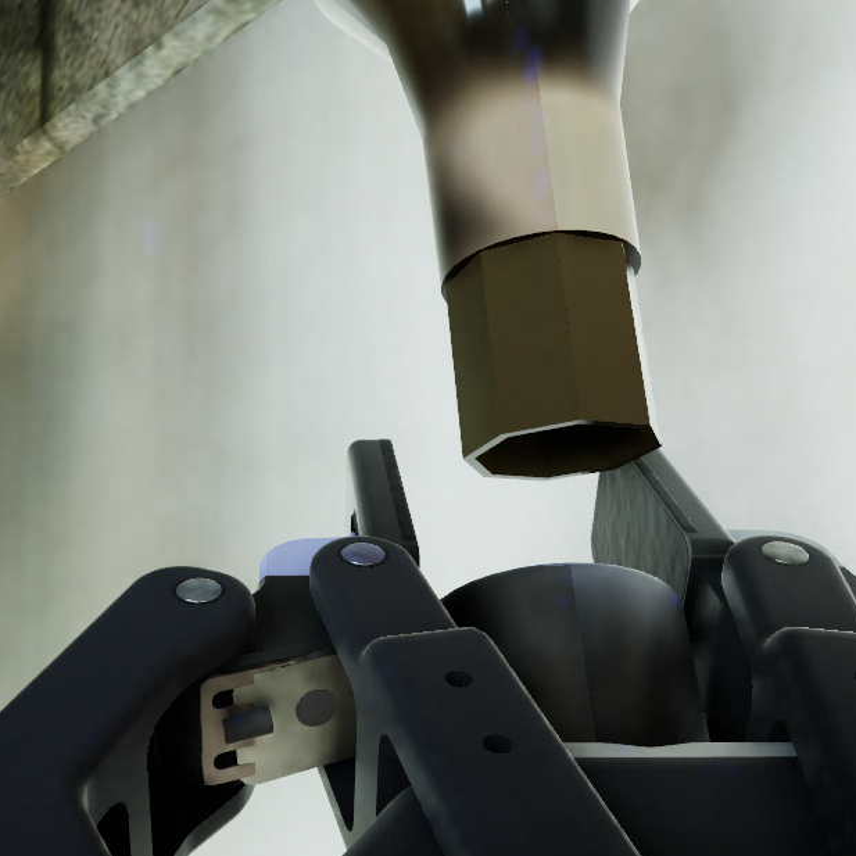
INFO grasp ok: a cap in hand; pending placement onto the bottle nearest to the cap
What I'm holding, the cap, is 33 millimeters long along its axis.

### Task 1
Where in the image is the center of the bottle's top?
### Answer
(561, 453)

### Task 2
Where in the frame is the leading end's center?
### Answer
(549, 611)

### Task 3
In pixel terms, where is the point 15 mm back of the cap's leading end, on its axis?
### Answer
(564, 731)

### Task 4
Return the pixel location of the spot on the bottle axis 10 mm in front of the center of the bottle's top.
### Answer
(571, 526)

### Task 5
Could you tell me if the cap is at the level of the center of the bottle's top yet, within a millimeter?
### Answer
No

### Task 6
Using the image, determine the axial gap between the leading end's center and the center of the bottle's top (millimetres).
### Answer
21 mm

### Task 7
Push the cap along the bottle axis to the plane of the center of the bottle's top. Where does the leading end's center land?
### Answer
(529, 448)

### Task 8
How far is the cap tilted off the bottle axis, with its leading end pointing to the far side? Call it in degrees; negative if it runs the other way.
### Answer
13

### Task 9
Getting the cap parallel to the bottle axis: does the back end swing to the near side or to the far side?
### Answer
Far side

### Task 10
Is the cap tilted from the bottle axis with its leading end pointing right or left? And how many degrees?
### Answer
Left, 1 deg

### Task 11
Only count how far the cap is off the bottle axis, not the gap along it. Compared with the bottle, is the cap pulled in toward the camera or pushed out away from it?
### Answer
Pulled in

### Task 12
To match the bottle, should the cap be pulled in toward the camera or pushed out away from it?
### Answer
Pushed out

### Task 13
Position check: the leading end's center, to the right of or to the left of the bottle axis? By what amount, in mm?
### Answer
Left, 4 mm

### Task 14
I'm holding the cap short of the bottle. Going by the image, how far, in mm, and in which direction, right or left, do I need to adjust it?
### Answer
4 mm, right
